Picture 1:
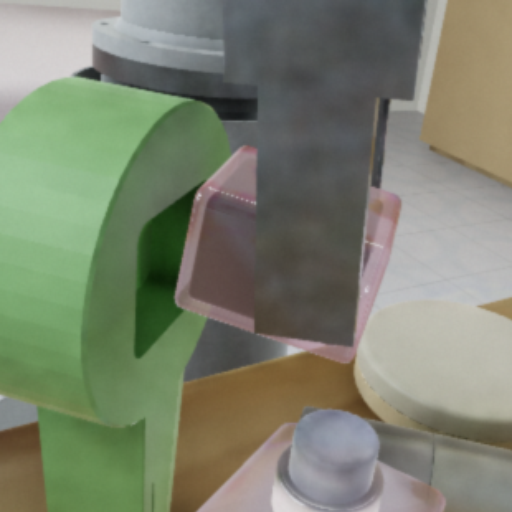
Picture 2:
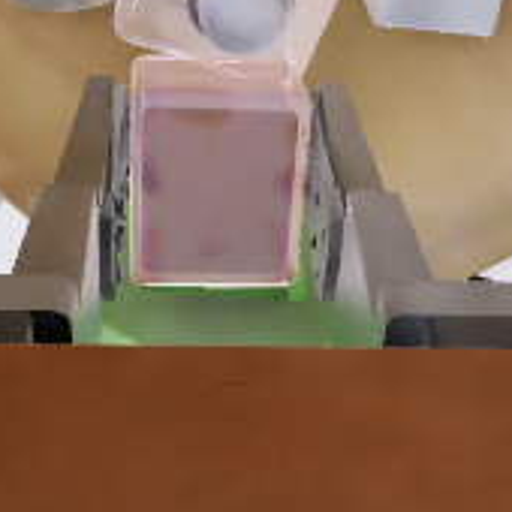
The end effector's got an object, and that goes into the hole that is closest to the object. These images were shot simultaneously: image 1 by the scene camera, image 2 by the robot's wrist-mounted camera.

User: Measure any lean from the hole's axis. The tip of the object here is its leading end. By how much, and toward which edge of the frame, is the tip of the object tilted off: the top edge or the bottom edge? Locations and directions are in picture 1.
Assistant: 5° toward the top edge

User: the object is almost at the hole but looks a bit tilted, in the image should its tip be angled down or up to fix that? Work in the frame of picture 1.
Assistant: its tip should be angled down.

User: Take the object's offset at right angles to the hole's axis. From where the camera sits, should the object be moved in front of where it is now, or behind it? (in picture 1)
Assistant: behind

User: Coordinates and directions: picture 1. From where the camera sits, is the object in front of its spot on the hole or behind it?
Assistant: in front

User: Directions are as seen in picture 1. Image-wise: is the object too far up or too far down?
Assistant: Too far up

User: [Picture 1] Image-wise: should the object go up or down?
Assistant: Down

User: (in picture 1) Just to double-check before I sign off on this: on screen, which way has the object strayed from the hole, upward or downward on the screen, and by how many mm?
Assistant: Upward, 9.5 mm

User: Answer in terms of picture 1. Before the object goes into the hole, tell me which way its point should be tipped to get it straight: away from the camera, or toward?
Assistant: Away

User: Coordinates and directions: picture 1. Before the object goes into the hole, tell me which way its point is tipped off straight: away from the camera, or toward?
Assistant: Toward

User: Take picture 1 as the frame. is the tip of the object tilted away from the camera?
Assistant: no
